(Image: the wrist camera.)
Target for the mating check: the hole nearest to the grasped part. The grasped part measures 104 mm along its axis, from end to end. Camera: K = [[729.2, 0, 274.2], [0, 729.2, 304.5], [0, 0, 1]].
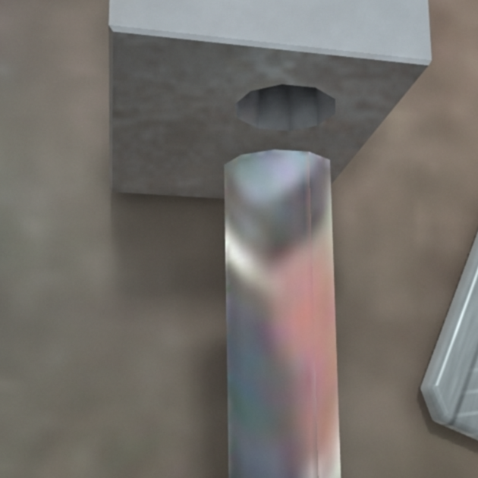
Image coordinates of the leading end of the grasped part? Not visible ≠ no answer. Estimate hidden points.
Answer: [277, 167]
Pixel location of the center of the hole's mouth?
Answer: [285, 109]
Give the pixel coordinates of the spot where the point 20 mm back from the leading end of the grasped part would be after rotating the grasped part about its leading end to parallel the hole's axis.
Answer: [279, 315]
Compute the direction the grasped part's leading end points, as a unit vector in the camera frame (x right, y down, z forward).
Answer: [-0.02, -0.99, 0.13]
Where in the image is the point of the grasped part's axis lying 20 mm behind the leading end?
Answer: [281, 316]
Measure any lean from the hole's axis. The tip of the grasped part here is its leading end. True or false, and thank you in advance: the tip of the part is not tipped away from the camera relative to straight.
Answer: True
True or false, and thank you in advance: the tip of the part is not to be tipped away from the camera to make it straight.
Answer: False
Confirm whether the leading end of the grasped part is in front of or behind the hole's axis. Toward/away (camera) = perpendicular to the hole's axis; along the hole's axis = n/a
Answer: In front
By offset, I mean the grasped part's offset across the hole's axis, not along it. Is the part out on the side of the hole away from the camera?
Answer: No
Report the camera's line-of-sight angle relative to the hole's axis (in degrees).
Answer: 64°
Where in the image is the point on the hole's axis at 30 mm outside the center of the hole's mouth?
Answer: [288, 310]
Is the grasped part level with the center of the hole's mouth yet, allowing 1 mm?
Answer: No
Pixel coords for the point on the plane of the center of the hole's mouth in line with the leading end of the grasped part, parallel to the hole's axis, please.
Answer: [276, 82]
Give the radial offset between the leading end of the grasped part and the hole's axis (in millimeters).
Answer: 8.0 mm
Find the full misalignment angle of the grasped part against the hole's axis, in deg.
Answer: 4°
